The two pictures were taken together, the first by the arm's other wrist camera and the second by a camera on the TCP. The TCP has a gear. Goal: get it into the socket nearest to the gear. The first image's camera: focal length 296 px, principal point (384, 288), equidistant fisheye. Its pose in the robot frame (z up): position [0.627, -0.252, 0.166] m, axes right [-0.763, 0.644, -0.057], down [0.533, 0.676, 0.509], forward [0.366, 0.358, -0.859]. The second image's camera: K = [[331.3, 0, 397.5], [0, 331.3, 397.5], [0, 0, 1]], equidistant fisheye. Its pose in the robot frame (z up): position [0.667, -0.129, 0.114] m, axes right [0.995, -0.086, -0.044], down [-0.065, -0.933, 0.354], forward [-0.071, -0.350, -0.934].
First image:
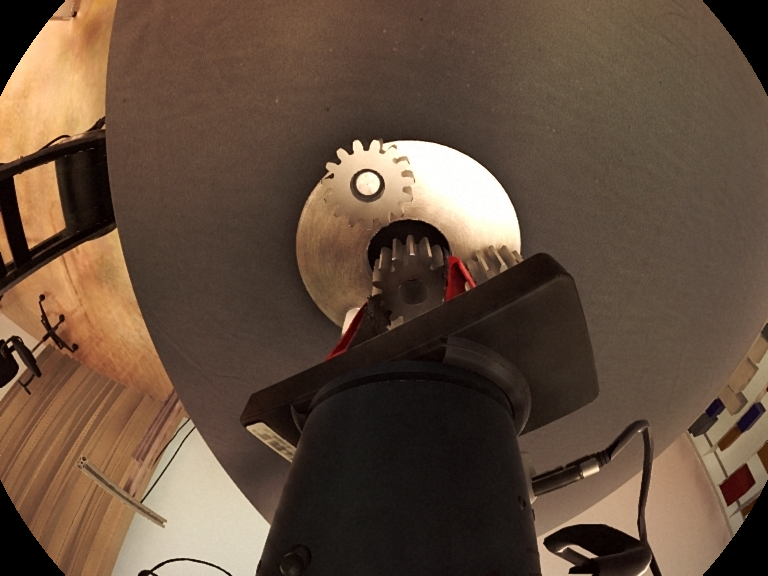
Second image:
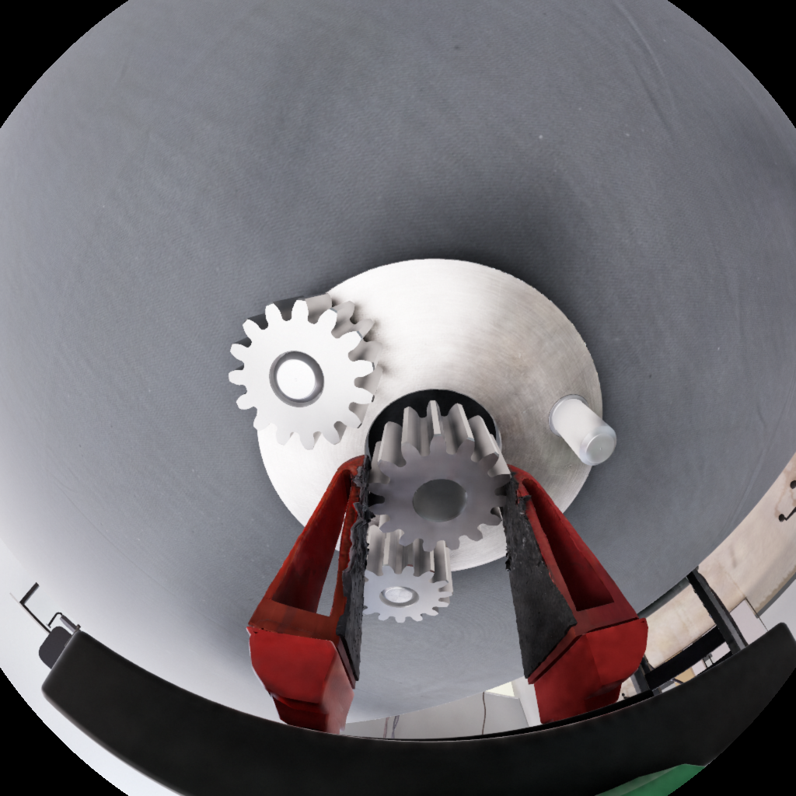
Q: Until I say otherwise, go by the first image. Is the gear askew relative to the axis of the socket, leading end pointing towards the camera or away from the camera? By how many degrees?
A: towards, 1°
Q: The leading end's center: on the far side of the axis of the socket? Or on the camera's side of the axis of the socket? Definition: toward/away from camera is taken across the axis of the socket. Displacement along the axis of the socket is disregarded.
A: far side
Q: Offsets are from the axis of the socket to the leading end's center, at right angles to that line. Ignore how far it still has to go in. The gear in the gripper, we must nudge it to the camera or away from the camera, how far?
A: To the camera, 2.5 mm.
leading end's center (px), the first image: (411, 269)
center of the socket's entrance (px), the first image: (409, 260)
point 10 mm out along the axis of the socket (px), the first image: (409, 268)
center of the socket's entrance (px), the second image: (433, 454)
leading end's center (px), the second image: (435, 457)
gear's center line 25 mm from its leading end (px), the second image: (440, 500)
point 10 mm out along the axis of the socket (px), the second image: (435, 469)
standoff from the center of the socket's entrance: 6.6 mm
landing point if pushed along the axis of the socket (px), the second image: (434, 447)
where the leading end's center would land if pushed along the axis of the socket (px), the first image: (411, 264)
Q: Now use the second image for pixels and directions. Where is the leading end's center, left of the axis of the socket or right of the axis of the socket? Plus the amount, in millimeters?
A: right, 0.6 mm
